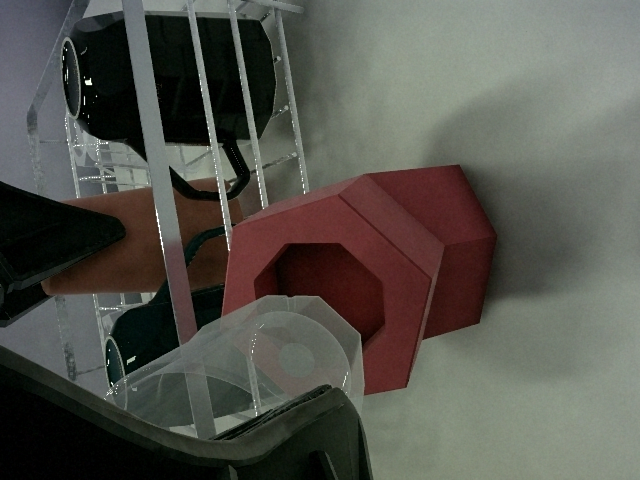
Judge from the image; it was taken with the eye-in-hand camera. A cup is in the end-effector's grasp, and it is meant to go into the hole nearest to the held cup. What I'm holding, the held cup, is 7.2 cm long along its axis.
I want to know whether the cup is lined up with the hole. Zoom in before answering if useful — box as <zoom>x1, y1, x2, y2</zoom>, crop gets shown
<zoom>180, 140, 490, 450</zoom>
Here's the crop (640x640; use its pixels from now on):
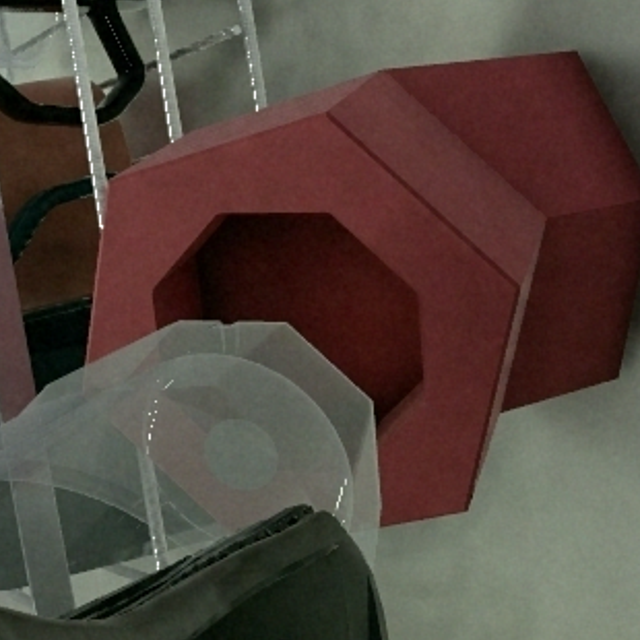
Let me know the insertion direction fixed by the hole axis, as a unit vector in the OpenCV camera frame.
[0.29, -0.27, 0.92]
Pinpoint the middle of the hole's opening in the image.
[285, 345]
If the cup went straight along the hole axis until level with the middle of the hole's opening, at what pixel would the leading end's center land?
[299, 373]
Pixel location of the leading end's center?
[246, 447]
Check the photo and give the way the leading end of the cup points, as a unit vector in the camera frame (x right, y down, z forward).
[0.28, -0.26, 0.92]
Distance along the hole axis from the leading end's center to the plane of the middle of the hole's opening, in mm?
31.7 mm
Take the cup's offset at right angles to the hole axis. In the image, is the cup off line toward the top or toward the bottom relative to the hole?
Toward the bottom
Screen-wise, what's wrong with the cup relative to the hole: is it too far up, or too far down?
It's too far down on the screen.
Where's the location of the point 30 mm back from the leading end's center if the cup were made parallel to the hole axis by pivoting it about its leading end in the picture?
[178, 539]
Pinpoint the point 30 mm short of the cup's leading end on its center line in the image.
[180, 538]
